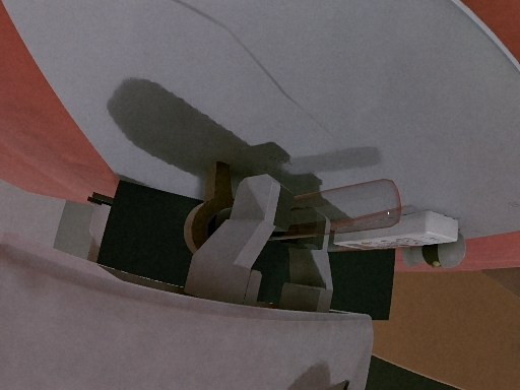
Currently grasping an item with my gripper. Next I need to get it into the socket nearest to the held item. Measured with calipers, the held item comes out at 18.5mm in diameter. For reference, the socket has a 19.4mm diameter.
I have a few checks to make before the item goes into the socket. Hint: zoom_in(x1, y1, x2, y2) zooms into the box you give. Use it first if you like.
zoom_in(150, 130, 350, 330)
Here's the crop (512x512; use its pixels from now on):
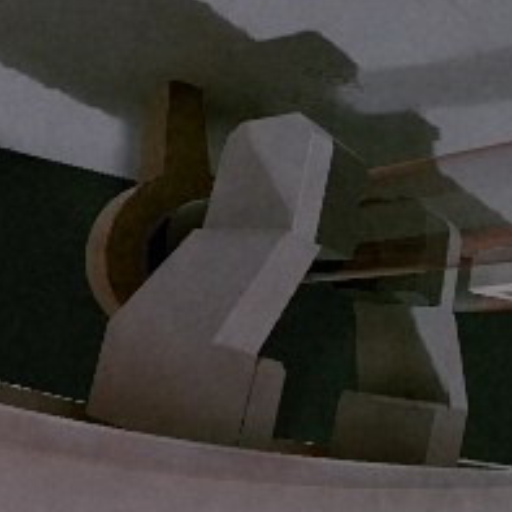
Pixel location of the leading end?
[200, 246]
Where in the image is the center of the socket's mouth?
[190, 258]
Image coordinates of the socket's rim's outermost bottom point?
[195, 303]
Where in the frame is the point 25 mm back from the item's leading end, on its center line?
[298, 233]
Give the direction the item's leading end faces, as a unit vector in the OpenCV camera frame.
[-0.77, 0.17, 0.62]
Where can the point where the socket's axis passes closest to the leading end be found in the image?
[203, 257]
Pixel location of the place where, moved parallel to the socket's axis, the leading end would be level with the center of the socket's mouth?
[188, 247]
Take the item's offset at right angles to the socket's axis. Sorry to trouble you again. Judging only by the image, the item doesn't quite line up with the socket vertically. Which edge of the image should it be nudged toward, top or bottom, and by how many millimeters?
Bottom, 2 mm
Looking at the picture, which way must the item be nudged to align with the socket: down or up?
Down
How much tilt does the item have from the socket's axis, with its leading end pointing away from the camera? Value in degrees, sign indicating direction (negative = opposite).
-23
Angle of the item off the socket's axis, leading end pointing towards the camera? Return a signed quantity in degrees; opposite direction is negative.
23
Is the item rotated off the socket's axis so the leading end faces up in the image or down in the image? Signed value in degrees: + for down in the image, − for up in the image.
1
